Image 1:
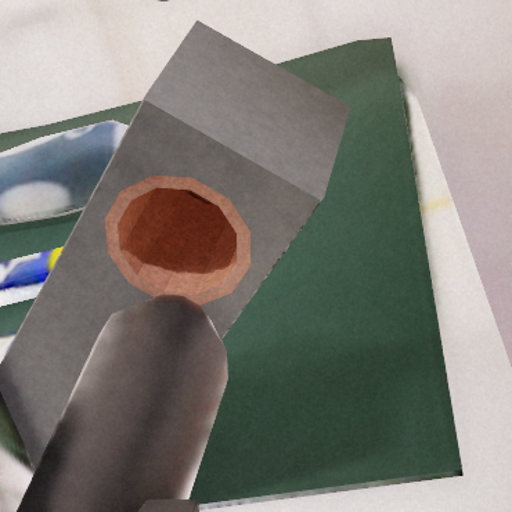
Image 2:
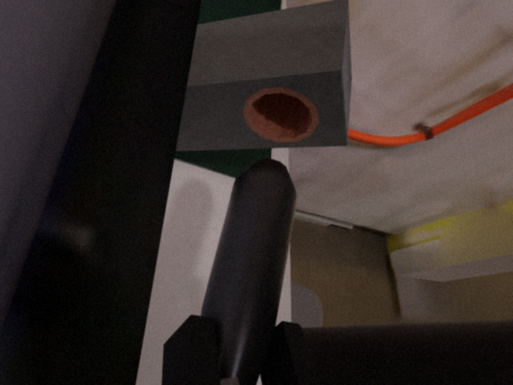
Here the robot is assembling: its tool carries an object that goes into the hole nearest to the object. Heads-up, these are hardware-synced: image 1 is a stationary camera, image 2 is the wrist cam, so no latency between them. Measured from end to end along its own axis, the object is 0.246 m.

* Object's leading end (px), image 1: (175, 324)
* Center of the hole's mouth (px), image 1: (176, 242)
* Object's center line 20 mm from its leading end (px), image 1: (147, 395)
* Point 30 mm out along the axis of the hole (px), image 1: (134, 329)
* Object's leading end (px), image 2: (269, 169)
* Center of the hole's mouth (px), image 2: (280, 117)
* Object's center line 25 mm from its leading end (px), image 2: (256, 229)
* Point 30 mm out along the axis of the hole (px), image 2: (266, 181)
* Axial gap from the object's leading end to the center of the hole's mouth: 19.9 mm
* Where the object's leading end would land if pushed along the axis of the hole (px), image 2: (278, 129)
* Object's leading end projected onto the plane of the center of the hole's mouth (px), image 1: (200, 267)
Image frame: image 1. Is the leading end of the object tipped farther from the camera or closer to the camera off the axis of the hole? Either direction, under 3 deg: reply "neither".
neither
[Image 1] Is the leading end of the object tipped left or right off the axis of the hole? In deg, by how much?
2 deg left
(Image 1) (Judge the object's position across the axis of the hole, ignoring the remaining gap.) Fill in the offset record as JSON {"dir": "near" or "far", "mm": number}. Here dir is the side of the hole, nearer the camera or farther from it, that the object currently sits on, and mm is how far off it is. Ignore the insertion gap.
{"dir": "far", "mm": 3.2}
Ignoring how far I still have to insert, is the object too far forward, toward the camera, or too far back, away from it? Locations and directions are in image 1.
It's too far back.
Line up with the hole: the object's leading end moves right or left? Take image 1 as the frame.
Left
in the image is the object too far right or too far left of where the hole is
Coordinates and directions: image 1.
too far right
